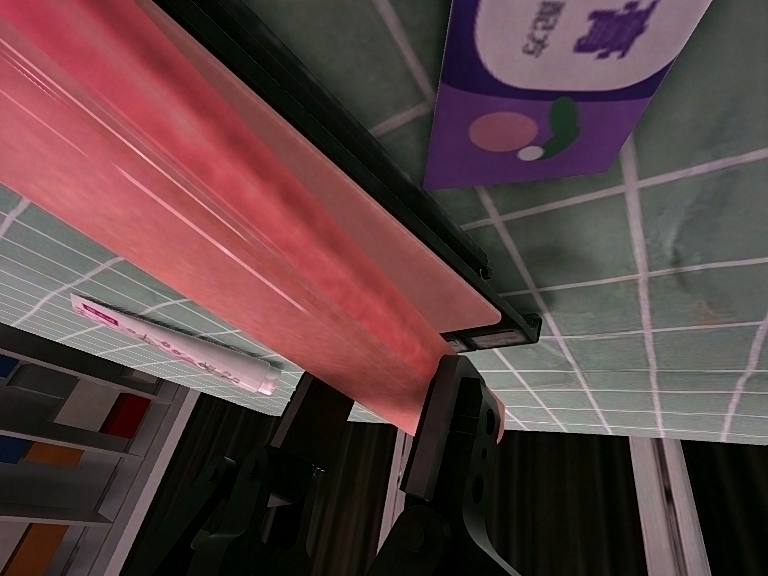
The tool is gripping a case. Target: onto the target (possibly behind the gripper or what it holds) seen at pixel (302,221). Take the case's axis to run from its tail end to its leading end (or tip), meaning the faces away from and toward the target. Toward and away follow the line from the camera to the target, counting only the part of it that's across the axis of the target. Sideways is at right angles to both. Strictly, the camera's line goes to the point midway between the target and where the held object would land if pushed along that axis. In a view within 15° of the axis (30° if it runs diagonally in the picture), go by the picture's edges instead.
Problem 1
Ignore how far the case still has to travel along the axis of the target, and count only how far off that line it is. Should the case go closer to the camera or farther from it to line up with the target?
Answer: Farther

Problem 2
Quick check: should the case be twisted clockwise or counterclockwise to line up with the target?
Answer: counterclockwise

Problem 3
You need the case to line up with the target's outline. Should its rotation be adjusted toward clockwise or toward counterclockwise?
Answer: It should be adjusted toward counterclockwise.

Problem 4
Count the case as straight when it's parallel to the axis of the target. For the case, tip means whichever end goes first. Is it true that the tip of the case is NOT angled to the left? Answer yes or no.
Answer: yes

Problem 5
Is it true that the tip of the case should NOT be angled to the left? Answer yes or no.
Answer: no

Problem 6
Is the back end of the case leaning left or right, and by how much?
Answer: Left, 6°

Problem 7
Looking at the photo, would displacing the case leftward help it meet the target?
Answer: Yes

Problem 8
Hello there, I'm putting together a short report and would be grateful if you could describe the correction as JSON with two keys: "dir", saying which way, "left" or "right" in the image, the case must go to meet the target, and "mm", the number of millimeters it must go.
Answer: {"dir": "left", "mm": 9}

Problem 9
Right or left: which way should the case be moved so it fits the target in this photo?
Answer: left
